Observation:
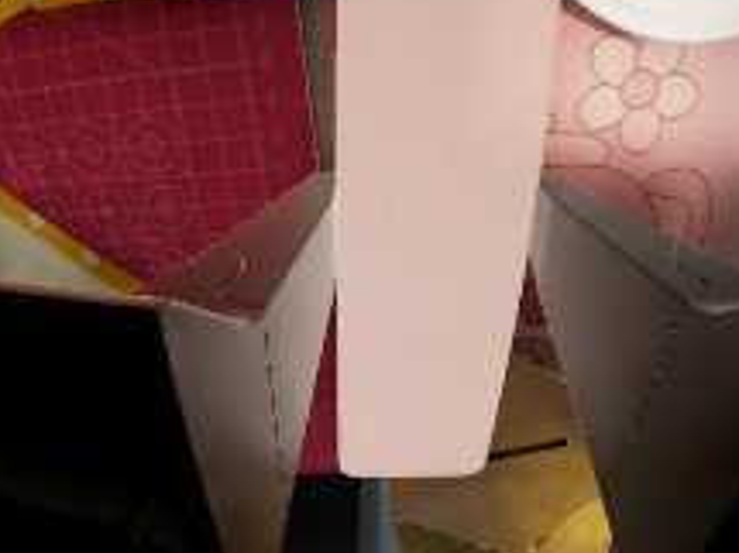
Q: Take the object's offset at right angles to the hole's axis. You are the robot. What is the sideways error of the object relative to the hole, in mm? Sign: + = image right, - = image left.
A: -22 mm
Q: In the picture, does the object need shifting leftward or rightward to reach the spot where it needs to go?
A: It needs shifting rightward.
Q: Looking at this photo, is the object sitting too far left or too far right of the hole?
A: It's sitting too far left.
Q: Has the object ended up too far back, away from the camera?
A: No
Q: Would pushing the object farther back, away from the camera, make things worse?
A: No
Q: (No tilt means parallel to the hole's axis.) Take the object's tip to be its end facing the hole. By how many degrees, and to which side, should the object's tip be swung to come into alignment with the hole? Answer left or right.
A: 11 degrees, right
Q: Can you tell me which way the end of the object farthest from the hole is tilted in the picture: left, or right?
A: Right
